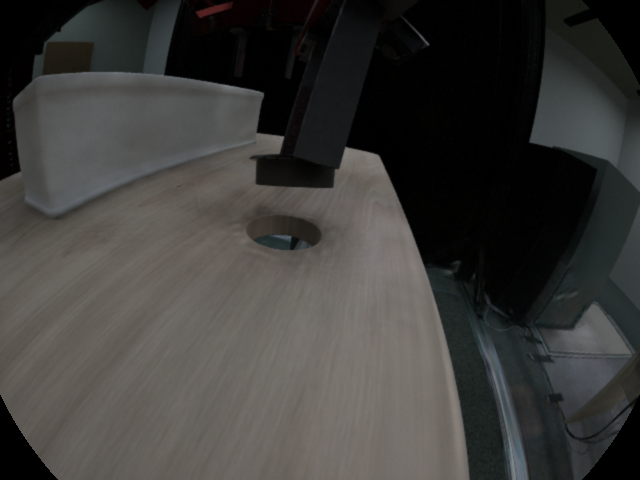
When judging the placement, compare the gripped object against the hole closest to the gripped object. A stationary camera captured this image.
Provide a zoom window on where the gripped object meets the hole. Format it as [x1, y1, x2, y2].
[190, 140, 340, 290]
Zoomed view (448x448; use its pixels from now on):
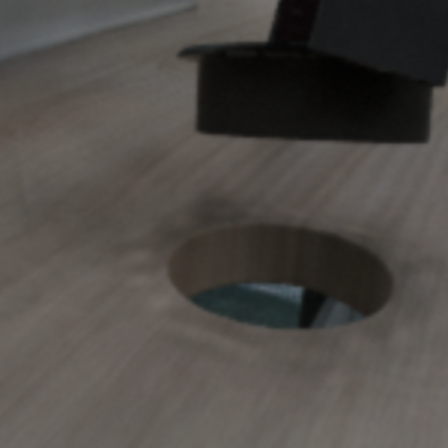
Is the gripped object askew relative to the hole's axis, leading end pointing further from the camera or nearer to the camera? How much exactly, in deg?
nearer, 14°
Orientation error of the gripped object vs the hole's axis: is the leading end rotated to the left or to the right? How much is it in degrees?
right, 5°
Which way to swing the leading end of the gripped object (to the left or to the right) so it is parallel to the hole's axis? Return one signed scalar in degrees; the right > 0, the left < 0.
-5
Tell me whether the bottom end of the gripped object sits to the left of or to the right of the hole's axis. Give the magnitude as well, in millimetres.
right, 2.8 mm
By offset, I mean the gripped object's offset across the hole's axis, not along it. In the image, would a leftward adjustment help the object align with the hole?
Yes
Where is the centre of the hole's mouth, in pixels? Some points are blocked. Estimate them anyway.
[281, 267]
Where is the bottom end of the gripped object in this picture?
[312, 135]
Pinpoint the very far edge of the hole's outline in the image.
[287, 222]
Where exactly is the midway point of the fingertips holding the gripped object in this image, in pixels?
[335, 69]
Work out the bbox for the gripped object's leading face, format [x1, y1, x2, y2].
[195, 129, 429, 143]
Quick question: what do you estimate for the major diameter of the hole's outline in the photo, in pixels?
226 px
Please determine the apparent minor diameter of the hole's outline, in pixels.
104 px
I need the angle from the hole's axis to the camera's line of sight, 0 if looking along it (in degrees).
63°
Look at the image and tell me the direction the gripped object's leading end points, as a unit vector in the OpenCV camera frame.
[-0.06, 0.97, 0.25]
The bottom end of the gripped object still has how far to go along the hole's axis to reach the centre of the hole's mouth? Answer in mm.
27.5 mm
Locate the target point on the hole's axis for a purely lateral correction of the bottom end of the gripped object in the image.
[296, 133]
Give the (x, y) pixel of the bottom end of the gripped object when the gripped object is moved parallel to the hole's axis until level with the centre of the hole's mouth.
[295, 269]
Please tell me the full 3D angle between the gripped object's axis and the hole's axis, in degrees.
15°
